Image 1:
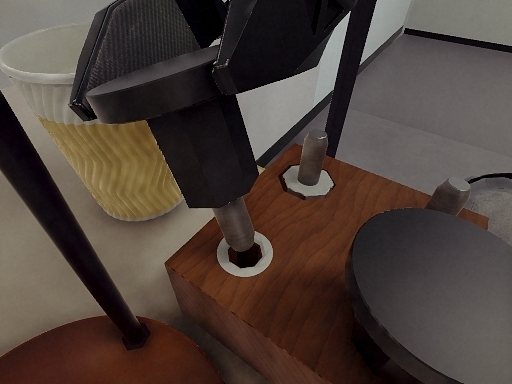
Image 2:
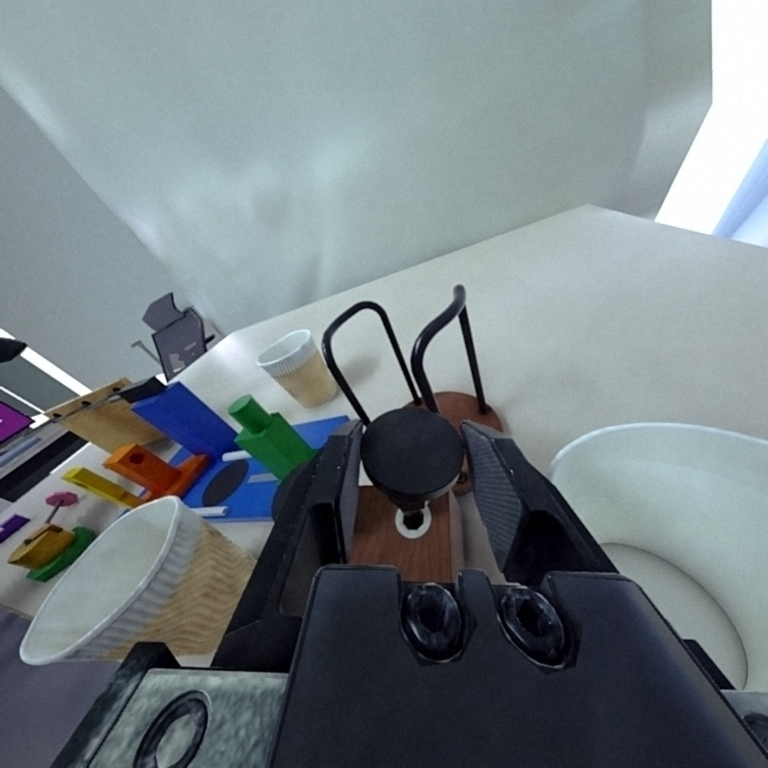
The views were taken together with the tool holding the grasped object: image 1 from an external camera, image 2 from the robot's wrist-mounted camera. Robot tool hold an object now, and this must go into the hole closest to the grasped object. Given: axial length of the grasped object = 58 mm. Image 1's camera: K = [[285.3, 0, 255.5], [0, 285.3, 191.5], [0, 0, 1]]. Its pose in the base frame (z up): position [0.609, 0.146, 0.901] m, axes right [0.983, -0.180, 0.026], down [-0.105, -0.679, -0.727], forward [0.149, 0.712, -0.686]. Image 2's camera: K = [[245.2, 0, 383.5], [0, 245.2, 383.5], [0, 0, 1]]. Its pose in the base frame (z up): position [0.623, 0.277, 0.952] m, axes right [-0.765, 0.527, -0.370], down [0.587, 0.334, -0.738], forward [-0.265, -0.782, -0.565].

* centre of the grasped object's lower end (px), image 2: (408, 508)
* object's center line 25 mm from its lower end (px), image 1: (219, 182)
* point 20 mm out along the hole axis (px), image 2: (400, 500)

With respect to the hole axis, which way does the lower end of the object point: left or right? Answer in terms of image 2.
left

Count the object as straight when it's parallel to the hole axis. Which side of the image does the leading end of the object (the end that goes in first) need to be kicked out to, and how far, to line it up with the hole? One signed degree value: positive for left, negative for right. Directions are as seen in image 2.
-19°
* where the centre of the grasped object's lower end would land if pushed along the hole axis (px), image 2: (411, 514)
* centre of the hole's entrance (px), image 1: (244, 251)
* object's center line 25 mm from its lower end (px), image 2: (409, 485)
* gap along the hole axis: 6.8 mm
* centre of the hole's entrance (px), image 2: (412, 517)
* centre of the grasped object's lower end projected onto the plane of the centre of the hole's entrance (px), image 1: (243, 255)
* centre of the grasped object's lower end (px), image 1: (243, 244)
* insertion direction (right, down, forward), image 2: [0.37, 0.74, 0.56]
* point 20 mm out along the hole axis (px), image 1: (244, 213)

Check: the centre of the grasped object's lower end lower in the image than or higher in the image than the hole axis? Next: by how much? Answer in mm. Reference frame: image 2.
1.8 mm higher

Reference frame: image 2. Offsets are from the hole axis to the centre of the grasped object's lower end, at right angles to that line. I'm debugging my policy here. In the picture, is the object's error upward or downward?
Upward

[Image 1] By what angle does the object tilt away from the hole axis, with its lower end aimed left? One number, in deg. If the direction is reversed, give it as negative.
-16

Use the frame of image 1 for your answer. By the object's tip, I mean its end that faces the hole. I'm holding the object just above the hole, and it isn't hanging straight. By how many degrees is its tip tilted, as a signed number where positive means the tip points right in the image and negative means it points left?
16°
